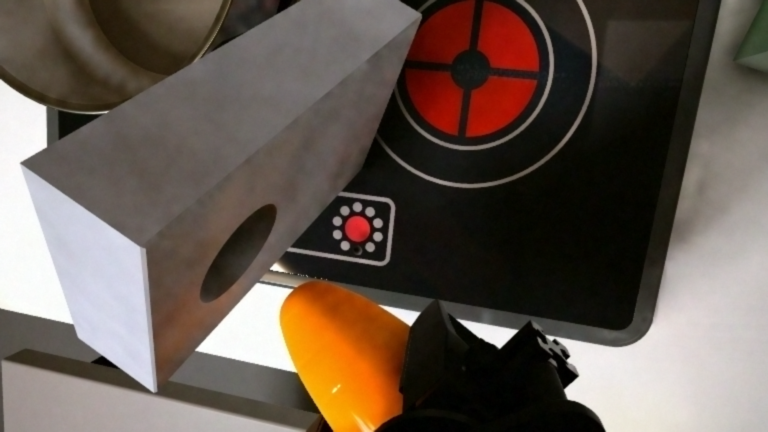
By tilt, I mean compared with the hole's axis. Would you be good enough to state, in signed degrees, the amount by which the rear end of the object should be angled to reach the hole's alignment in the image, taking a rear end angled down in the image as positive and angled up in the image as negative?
-11°
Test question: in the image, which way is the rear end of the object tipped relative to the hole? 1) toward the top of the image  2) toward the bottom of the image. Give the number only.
2
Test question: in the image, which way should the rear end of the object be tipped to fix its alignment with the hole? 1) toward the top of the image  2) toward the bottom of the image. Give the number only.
1
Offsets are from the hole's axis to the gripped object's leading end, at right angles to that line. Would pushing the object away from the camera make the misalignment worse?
Yes
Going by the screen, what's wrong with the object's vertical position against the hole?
It's low
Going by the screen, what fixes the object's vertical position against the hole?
Bring it higher
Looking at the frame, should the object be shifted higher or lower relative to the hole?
Higher
